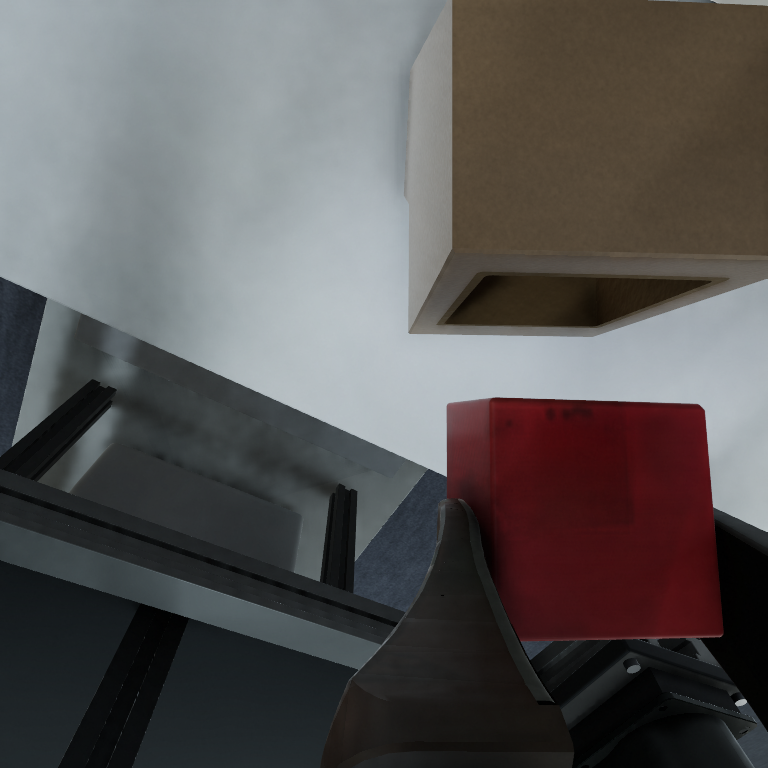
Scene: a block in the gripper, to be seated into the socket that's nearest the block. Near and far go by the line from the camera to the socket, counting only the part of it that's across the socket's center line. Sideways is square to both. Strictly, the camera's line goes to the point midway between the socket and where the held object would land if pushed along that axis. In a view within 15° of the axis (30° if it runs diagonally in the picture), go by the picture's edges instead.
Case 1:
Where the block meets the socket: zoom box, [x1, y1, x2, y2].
[308, 270, 768, 730]
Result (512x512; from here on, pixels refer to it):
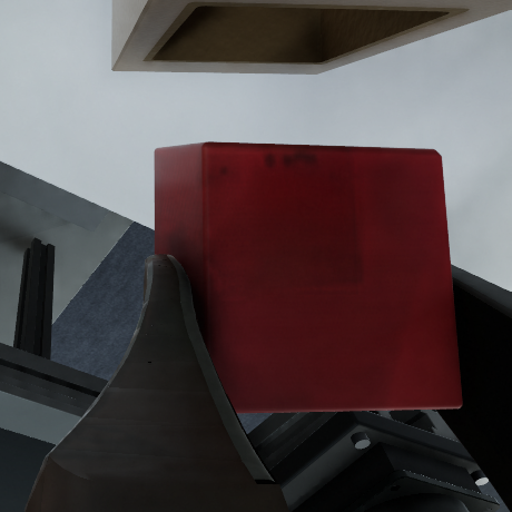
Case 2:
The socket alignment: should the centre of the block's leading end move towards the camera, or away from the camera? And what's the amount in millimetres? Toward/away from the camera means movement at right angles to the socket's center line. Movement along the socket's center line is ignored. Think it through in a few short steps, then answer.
Leading end at [273, 145], socket at [272, 40]
Gap along the axis ≈ 26.9 mm
Pushed straight in, it lands at [272, 36]
Its miss has a component of 4.3 px towards the camera
Scale that way ≈ 0.92 px/mm
Offset = 4.3 / 0.92 = 4.7 mm
=> Away, 4.7 mm
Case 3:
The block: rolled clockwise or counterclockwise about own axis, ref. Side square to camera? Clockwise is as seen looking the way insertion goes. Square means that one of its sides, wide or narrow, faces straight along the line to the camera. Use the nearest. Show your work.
Across its leading end, its midline runs from [173, 145] to [372, 146]
Square to the camera, that would run from [172, 146] to [390, 145]
So it's rolled about 24° clockwise
=> Clockwise
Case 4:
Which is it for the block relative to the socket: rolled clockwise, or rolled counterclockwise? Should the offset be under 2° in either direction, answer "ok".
ok
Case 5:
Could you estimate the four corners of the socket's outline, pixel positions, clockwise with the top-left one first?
[197, 5], [456, 11], [319, 63], [150, 60]
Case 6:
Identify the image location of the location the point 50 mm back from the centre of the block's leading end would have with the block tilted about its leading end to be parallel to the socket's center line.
[276, 357]
